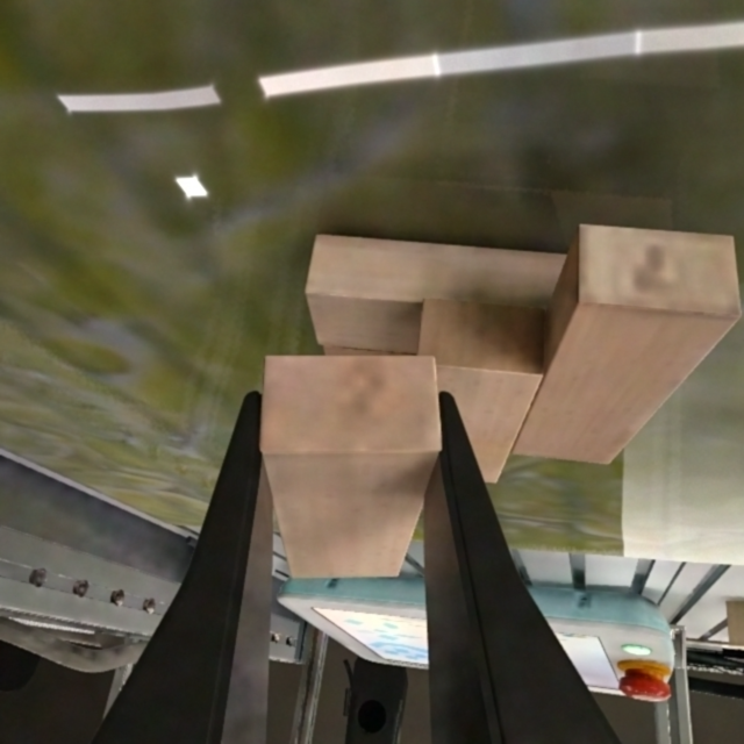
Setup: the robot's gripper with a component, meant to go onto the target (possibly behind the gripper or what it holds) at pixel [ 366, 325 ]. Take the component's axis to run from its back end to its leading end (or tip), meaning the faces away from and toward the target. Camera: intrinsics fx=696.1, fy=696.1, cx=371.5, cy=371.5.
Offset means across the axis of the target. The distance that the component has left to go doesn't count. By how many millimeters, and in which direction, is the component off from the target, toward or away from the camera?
9.9 mm toward the camera

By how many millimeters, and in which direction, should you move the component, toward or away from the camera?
9.9 mm away from the camera

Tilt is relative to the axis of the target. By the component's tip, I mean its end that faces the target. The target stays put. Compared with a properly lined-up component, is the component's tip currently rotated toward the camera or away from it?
The tip is rotated 5° away from the camera.

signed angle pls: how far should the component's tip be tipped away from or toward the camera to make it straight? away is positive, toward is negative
-5°

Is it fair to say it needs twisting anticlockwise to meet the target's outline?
Yes

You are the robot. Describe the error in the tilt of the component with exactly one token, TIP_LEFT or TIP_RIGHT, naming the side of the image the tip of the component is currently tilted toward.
TIP_LEFT

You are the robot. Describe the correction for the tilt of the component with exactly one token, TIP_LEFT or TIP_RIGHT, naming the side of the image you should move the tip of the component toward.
TIP_RIGHT

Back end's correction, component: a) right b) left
b
